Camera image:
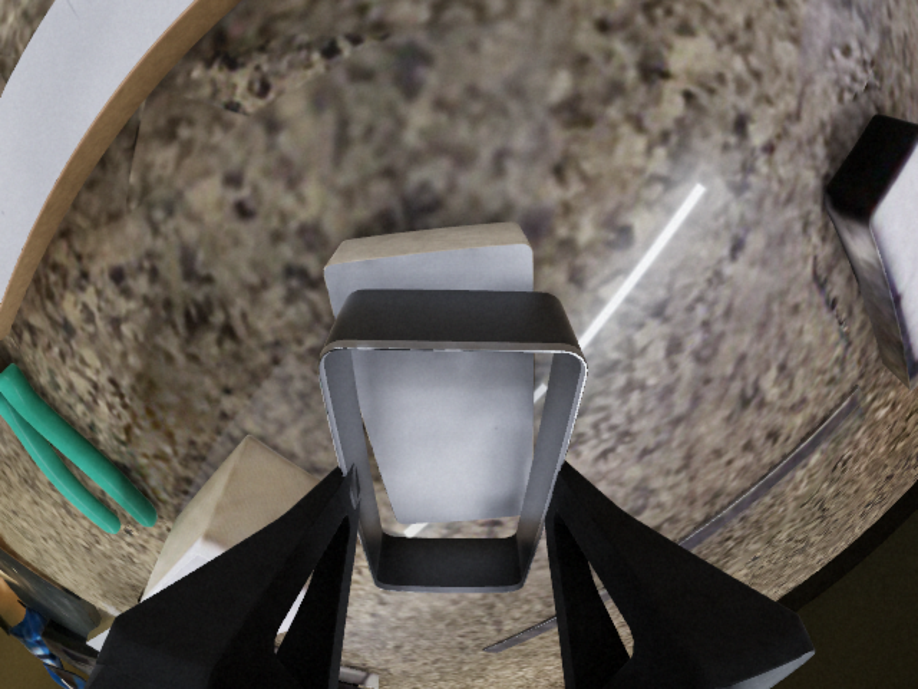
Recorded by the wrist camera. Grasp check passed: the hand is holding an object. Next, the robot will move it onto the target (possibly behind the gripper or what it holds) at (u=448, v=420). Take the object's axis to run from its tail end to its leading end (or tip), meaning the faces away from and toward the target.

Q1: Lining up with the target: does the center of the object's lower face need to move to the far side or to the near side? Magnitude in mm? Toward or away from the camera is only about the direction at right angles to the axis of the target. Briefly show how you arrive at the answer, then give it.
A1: Leading end at x=450, y=449, target at x=448, y=420
Gap along the axis ≈ 3.0 mm
Pushed straight on, it lands at x=450, y=442
Its miss has a component of 21.4 px to the far side
Scale that way ≈ 2.46 px/mm
Offset = 21.4 / 2.46 = 8.7 mm
Answer: Near side, 8.7 mm
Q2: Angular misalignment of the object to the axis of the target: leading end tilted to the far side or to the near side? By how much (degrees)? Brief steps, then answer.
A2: Leading end at x=450, y=449
20 mm back along its center line: x=450, y=504
If it were straight, that would be at x=451, y=502
The difference has a component of 1.4 px to the far side
At about 2.25 px/mm, that's 1.4 / 2.25 = 0.6 mm
Its tail end leans asin(0.6 / 20) = 2° that way, so its leading end points to the near side
Answer: Near side, 2°
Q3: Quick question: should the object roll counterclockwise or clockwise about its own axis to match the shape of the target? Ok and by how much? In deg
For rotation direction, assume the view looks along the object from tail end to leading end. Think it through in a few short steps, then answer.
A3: Across its leading end, its midline runs from x=363, y=446 to x=537, y=449
Matched to the target, that would run from x=365, y=453 to x=538, y=442
So it's rolled about 7° clockwise
Answer: Counterclockwise, 7°
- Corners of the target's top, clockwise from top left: x=319, y=263, x=535, y=240, x=531, y=515, x=396, y=525
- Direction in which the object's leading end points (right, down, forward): [-0.01, -0.55, 0.83]
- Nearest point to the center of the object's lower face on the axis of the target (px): x=448, y=427
